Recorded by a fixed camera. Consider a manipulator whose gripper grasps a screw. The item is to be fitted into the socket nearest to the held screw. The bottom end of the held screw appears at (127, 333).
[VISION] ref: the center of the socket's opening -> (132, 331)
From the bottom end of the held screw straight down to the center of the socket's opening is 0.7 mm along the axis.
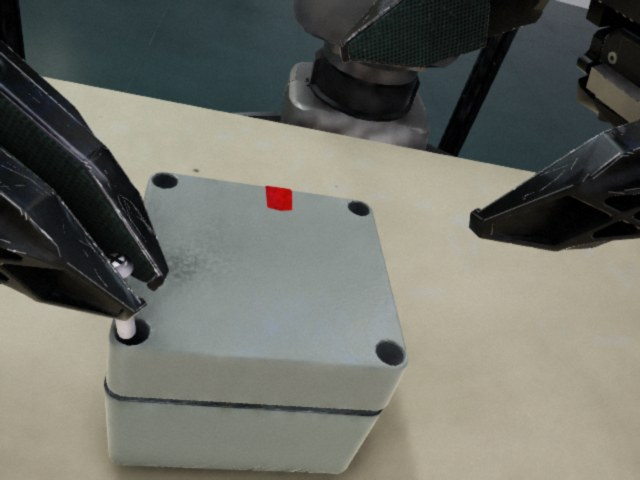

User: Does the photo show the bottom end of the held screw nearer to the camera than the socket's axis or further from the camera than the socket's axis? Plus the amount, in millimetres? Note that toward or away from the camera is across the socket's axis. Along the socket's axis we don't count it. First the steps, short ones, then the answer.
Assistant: Leading end at (127, 333), socket at (132, 331)
Gap along the axis ≈ 0.7 mm
Pushed straight in, it lands at (127, 335)
Its miss has a component of 4.4 px nearer to the camera
Scale that way ≈ 3.26 px/mm
Offset = 4.4 / 3.26 = 1.3 mm
So: nearer, 1.3 mm
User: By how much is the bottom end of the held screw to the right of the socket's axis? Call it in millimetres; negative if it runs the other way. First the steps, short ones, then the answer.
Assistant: Leading end at (127, 333), socket at (132, 331)
Gap along the axis ≈ 0.7 mm
Pushed straight in, it lands at (127, 335)
Its miss has a component of 4.9 px to the left
Scale that way ≈ 4.33 px/mm
Offset = 4.9 / 4.33 = 1.1 mm
So: -1.1
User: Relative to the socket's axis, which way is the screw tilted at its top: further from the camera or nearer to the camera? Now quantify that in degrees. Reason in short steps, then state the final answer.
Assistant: Leading end at (127, 333)
20 mm back along its center line: (116, 272)
If it were straight, that would be at (128, 277)
The difference has a component of 4.8 px further from the camera
At about 3.29 px/mm, that's 4.8 / 3.29 = 1.5 mm
Its top leans asin(1.5 / 20) = 4° that way, so its leading end points nearer to the camera
So: further, 4°
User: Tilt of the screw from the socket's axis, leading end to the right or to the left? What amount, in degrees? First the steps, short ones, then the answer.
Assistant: Leading end at (127, 333)
20 mm back along its center line: (116, 272)
If it were straight, that would be at (128, 277)
The difference has a component of 11.6 px to the left
At about 4.84 px/mm, that's 11.6 / 4.84 = 2.4 mm
Its top leans asin(2.4 / 20) = 7° that way, so its leading end points to the right
So: right, 7°
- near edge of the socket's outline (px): (132, 344)
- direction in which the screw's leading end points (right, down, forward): [-0.10, 0.78, 0.62]
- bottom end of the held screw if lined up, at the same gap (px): (132, 329)
